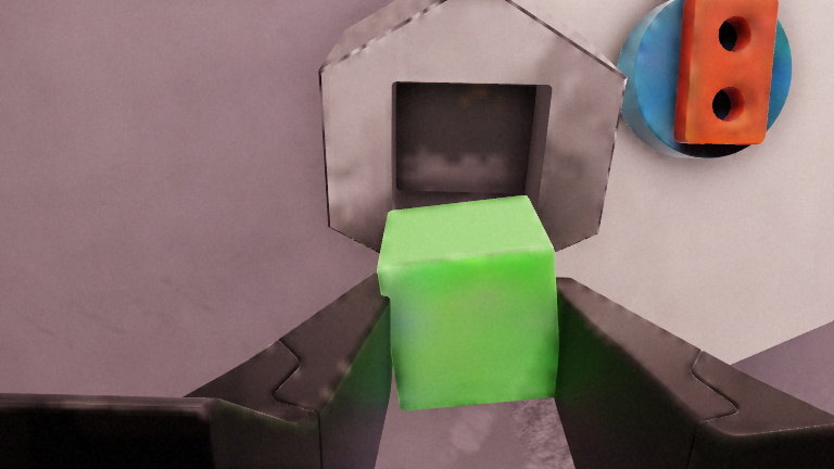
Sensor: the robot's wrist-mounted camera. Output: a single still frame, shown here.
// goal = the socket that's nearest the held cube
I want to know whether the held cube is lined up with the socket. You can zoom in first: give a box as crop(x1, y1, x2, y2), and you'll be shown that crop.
crop(240, 39, 670, 469)
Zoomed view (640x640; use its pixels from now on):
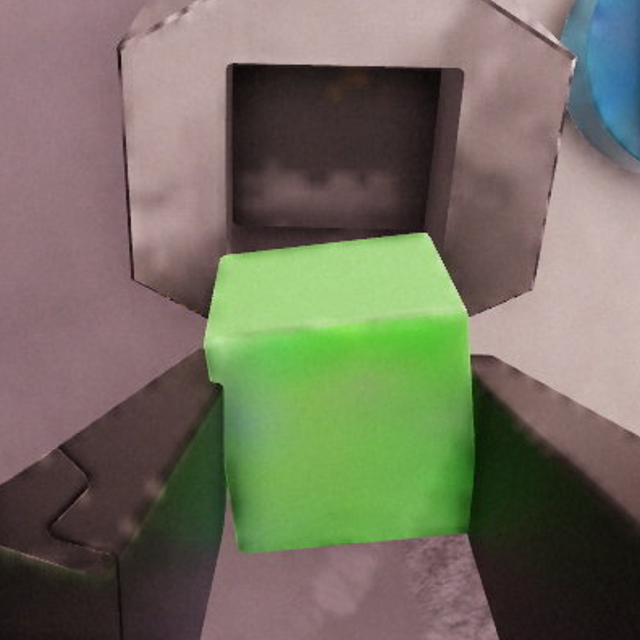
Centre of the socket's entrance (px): (338, 177)
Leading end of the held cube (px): (333, 337)
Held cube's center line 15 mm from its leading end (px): (339, 388)
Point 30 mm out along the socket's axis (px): (353, 287)
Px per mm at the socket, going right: 7.6
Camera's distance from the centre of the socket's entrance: 12.1 cm
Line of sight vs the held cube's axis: 24°
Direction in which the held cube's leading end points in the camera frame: [0.02, -0.36, 0.93]
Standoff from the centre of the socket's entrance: 8.3 mm
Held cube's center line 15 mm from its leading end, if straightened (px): (339, 403)
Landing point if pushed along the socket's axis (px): (330, 306)

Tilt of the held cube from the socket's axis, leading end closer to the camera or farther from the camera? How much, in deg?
8° farther

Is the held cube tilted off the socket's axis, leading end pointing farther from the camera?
Yes

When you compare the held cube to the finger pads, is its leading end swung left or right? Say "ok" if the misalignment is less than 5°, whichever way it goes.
ok

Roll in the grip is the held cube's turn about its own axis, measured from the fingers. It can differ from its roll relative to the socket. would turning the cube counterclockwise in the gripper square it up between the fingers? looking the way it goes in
no

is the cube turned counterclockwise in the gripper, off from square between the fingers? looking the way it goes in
yes

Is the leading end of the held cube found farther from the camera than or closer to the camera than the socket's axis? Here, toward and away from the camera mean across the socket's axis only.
Farther

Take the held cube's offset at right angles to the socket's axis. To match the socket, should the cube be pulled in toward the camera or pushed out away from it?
Pulled in

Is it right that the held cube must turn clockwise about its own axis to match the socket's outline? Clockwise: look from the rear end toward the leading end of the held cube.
Yes

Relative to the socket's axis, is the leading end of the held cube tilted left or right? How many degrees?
1° left
